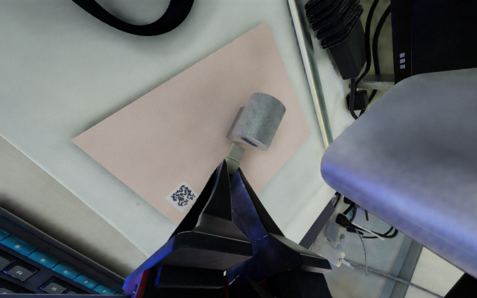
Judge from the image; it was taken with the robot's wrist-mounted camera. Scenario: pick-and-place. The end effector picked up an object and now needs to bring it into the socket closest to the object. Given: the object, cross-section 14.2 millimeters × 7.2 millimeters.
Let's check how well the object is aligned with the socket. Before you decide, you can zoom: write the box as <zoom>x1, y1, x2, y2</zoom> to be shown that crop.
<zoom>210, 100, 310, 200</zoom>
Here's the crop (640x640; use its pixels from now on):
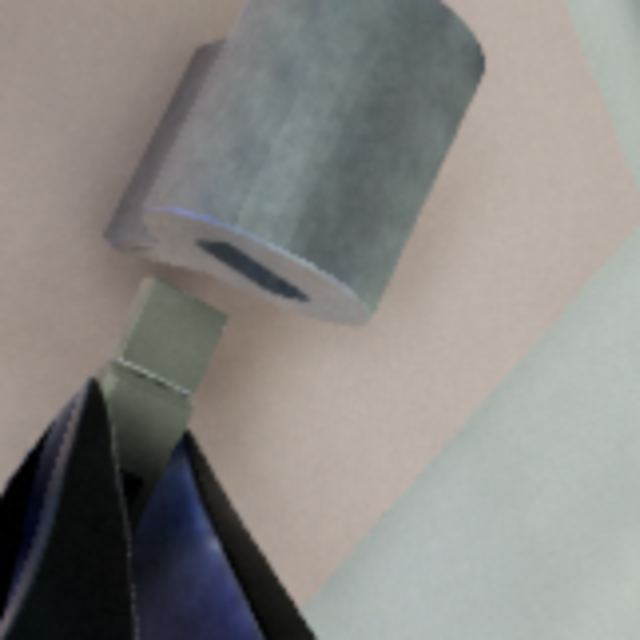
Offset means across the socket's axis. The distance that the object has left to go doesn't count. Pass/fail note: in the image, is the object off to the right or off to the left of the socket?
Off to the left
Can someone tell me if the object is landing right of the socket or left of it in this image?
It's landing left of it.
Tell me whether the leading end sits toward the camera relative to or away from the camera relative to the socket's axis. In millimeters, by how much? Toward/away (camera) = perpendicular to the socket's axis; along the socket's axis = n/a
Hard to tell from this view: probably between 6 mm toward and 6 mm away. I'd look again from closer, or from another side.
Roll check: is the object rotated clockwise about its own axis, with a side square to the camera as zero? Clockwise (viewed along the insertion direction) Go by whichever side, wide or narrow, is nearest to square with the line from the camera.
Yes
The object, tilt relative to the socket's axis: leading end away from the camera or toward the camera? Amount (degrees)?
Away, 0.7°
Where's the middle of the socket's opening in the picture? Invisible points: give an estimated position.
[253, 271]
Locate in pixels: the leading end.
[187, 296]
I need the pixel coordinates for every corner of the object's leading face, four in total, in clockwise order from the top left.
[143, 276], [154, 275], [231, 316], [217, 315]
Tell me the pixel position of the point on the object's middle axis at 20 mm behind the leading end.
[123, 434]
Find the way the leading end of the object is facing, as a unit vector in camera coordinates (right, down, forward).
[0.41, -0.90, 0.14]
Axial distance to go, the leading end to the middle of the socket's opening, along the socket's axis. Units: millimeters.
7 mm
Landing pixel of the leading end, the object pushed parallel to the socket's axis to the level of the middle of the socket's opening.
[209, 250]
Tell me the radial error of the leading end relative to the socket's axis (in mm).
6 mm
